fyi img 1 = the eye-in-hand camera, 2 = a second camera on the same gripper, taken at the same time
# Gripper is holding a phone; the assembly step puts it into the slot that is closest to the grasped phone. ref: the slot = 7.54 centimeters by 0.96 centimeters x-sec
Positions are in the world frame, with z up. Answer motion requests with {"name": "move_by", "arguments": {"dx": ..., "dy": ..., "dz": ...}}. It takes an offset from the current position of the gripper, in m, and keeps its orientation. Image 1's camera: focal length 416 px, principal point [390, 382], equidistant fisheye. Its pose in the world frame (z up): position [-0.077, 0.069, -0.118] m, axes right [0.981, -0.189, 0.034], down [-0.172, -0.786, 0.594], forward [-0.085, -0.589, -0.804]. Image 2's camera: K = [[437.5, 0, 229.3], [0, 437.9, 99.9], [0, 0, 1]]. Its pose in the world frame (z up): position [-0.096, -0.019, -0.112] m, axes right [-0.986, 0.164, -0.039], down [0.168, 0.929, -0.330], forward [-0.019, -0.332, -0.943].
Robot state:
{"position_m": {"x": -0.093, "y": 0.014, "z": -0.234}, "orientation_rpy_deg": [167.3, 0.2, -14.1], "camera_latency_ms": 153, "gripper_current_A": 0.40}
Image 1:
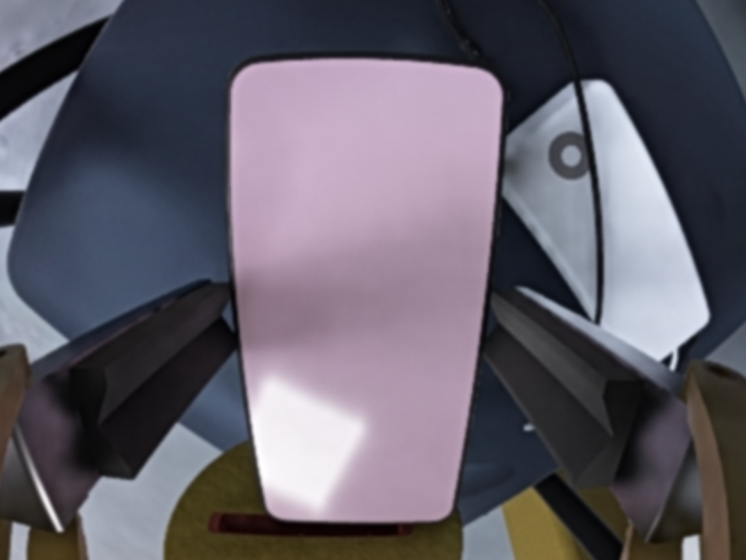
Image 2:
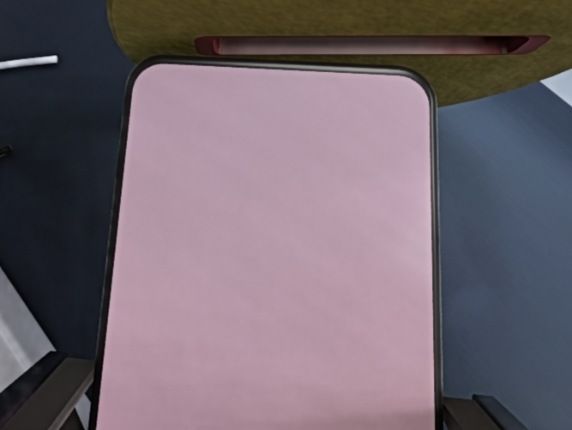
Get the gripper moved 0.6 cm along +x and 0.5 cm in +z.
{"name": "move_by", "arguments": {"dx": 0.006, "dy": 0.000, "dz": 0.005}}

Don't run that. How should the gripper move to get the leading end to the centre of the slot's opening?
{"name": "move_by", "arguments": {"dx": -0.022, "dy": 0.000, "dz": 0.000}}

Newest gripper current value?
0.40 A
